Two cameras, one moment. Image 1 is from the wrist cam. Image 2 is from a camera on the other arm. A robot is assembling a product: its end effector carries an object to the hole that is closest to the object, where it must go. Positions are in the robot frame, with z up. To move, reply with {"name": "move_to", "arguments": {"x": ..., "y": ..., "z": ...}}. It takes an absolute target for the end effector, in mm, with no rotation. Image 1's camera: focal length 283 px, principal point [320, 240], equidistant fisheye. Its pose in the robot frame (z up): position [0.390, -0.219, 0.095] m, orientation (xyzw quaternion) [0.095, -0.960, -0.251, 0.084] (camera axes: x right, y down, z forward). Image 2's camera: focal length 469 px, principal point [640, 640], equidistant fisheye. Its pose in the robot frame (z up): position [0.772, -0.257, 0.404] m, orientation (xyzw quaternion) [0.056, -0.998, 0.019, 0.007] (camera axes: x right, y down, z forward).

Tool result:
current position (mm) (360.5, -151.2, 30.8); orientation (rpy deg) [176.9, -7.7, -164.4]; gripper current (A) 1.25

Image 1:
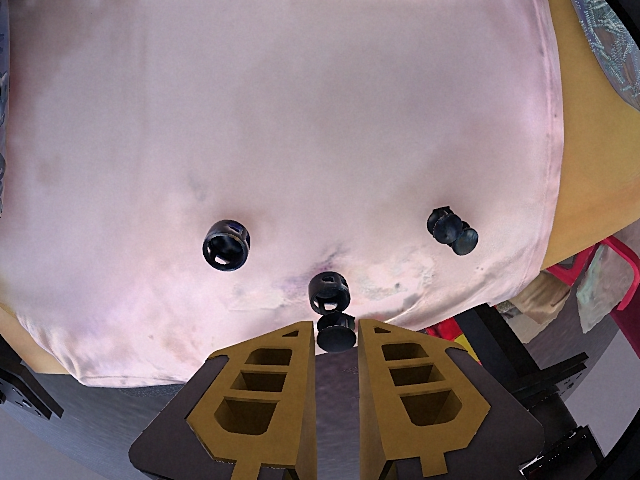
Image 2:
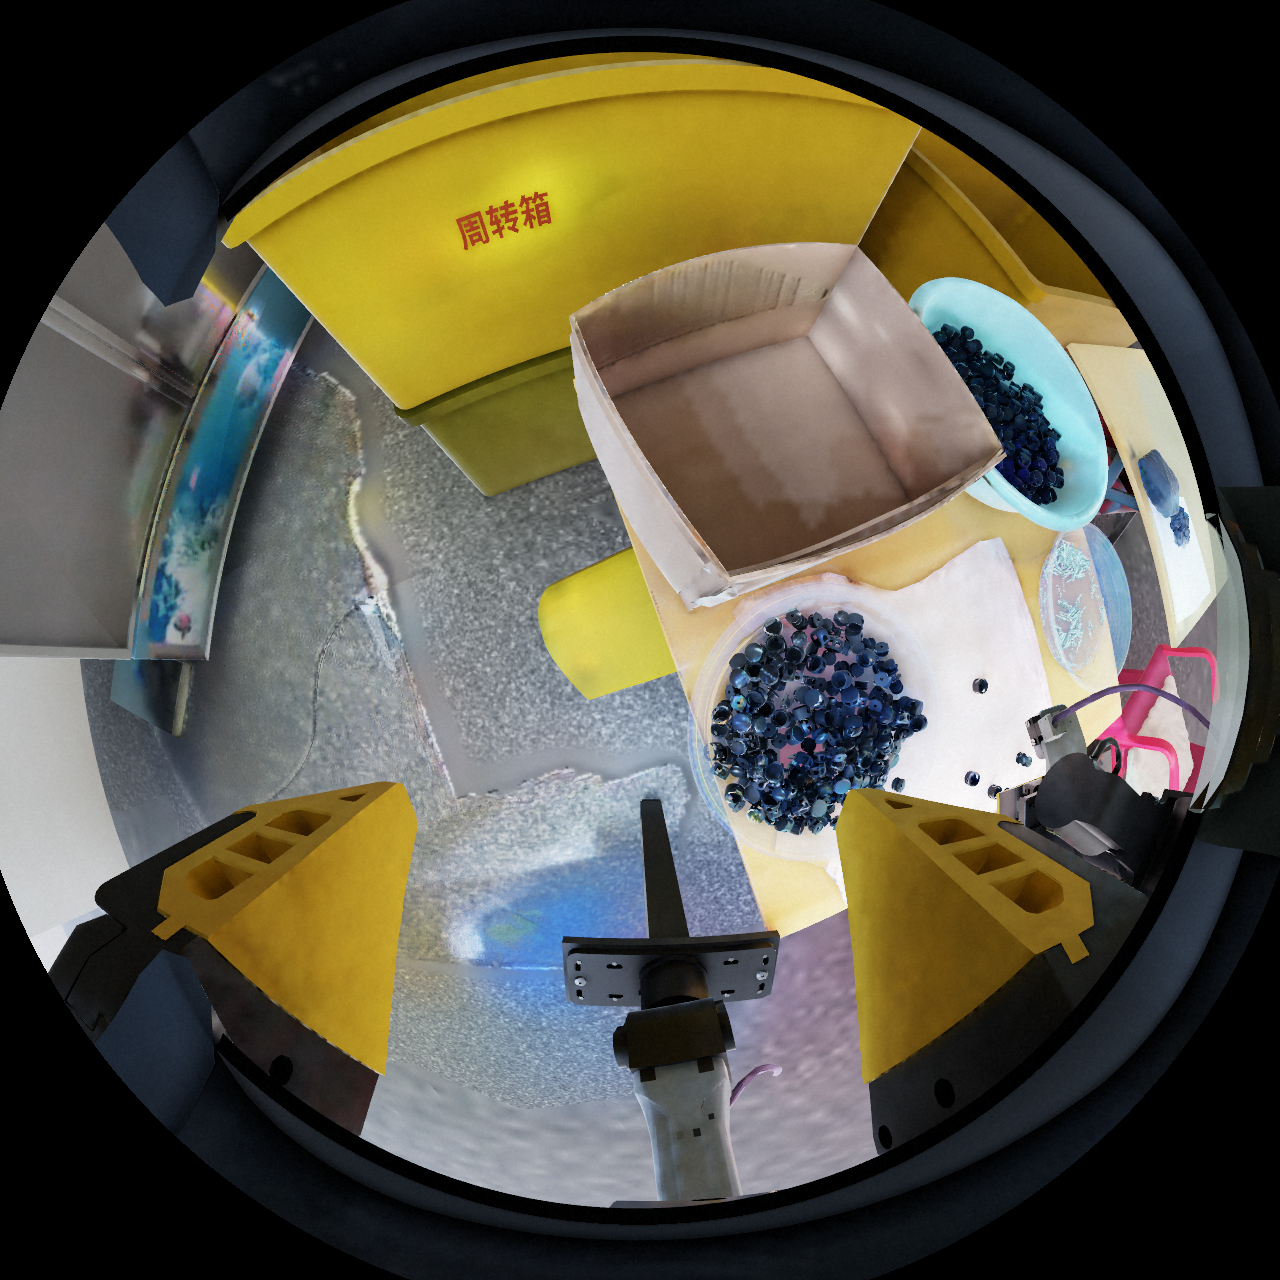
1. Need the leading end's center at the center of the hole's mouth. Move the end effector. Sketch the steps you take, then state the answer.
Now at (360.5, -151.2, 30.8)
Move by (-1.2, 3.1, -15.3)
x: 360.5 - 1.2 = 359.3
y: -151.2 + 3.1 = -148.1
z: 30.8 - 15.3 = 15.5
=> {"name": "move_to", "arguments": {"x": 359.3, "y": -148.1, "z": 15.5}}

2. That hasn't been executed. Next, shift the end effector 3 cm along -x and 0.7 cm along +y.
{"name": "move_to", "arguments": {"x": 330.5, "y": -144.2, "z": 30.8}}
